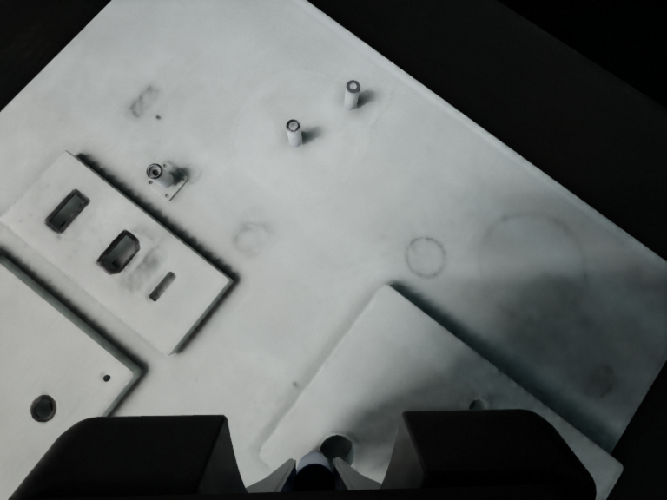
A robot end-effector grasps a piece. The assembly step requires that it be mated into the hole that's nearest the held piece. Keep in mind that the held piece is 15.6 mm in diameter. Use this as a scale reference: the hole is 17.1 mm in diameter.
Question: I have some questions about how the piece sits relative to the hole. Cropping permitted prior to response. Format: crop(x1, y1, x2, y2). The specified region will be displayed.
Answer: crop(240, 350, 390, 500)
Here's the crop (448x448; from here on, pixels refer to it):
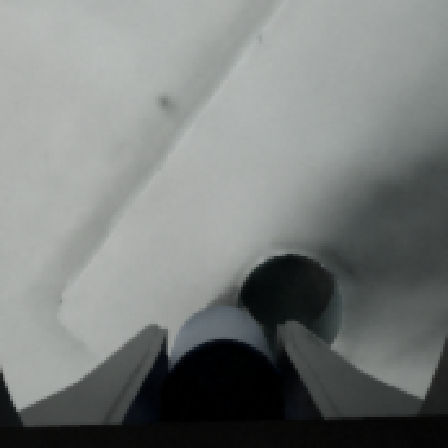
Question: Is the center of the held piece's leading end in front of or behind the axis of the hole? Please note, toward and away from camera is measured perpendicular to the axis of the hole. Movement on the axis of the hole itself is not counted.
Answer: Behind
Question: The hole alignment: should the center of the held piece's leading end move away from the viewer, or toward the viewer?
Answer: Toward
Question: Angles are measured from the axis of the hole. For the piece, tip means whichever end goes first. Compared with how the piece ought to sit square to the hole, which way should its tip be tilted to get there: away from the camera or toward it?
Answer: Toward it
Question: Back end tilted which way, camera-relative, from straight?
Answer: Toward the camera.
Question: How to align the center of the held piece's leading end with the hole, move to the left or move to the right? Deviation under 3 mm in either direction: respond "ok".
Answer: Right
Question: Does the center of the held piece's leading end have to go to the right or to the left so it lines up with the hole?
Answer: Right
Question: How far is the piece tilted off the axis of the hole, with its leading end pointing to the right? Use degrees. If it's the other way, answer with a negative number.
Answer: -2
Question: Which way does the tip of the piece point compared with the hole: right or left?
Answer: Left
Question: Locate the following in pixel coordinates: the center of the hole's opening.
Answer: [289, 310]
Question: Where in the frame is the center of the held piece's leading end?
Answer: [219, 361]
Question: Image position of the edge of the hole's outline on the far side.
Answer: [292, 367]
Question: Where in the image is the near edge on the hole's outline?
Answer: [287, 254]
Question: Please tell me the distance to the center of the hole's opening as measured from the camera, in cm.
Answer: 20.3 cm
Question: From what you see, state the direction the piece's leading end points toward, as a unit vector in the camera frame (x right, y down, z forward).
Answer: [-0.06, 0.42, 0.91]
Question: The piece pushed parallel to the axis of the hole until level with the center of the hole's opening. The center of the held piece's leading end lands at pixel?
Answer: [220, 343]
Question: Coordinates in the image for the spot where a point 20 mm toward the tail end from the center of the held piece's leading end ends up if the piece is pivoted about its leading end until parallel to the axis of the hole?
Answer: [217, 428]
